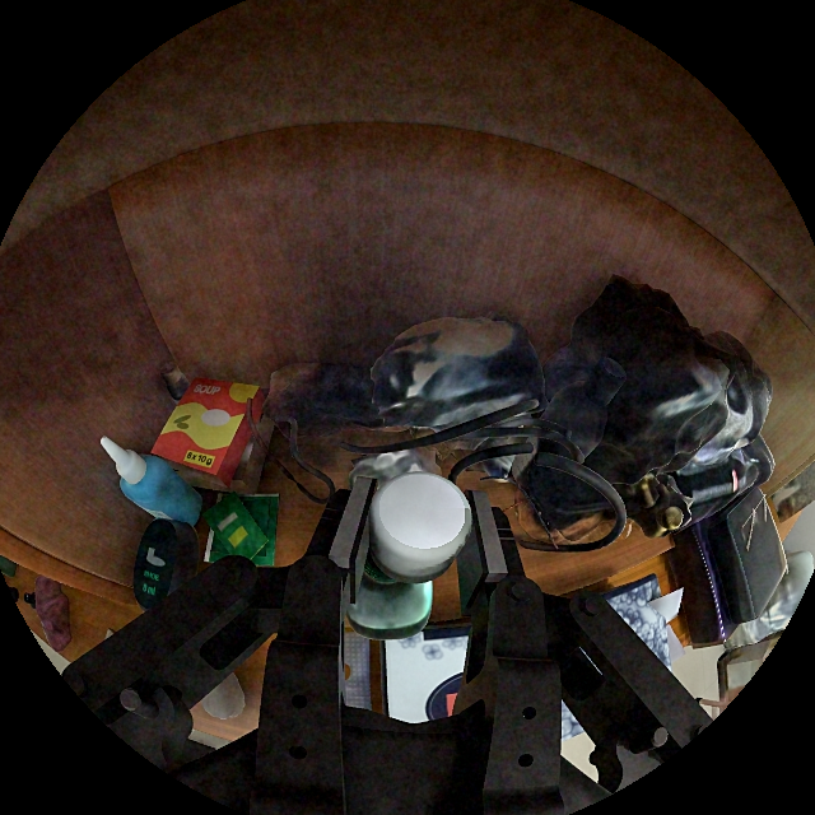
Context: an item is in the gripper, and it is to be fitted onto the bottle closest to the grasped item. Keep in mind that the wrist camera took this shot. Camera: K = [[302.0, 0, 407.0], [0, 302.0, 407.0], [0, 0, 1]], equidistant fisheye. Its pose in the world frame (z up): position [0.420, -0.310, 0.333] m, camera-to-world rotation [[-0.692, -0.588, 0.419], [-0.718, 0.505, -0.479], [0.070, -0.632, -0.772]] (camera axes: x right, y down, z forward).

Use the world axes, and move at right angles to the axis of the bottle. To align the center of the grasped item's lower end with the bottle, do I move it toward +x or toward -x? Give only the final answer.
+x
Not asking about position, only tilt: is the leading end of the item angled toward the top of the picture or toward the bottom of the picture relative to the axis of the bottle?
Down
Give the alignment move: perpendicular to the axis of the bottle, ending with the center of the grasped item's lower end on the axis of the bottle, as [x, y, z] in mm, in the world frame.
[6.0, 6.7, 0.0]
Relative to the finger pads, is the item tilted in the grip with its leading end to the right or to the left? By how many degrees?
0 degrees
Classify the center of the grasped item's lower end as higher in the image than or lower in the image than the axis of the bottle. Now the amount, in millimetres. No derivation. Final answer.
0 mm
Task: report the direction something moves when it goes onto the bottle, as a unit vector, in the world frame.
[0.00, 0.00, -1.00]
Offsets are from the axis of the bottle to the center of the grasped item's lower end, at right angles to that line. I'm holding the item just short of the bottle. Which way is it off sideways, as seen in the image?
Right.
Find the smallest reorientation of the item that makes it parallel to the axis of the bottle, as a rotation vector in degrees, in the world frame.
[-9, -6, 0]
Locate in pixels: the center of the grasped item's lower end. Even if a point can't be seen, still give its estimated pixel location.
[413, 542]
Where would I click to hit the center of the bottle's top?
[387, 548]
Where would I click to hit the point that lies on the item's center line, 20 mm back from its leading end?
[421, 515]
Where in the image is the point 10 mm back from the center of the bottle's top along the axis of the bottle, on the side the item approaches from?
[387, 541]
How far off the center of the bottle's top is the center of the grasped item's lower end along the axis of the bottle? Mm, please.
Unclear from nearly end-on: about 1 to 14 mm. A look from the side would settle it.
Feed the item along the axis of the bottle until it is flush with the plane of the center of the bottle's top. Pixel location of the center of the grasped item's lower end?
[411, 547]
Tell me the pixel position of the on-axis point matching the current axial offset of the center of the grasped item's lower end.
[387, 542]
